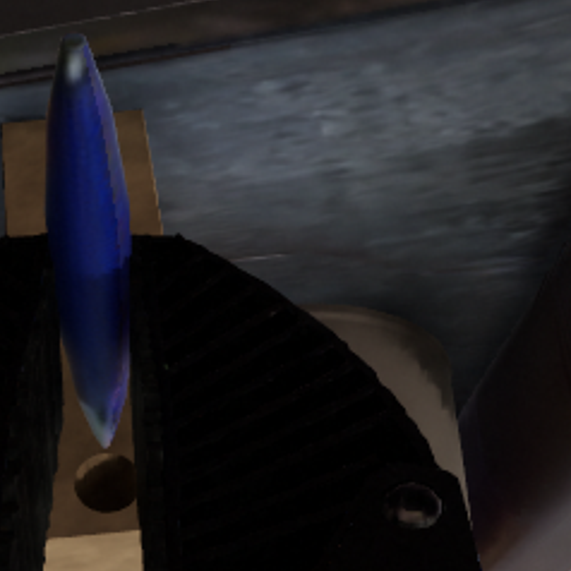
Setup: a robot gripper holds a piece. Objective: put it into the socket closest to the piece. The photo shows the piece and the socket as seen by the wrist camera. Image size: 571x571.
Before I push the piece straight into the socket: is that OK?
Not yet. Shift the piece 3.6 mm to the near side. Then guide it straight in.
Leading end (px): [105, 444]
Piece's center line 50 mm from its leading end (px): [92, 261]
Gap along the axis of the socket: 6.4 mm
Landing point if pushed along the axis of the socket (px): [106, 461]
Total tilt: 1°
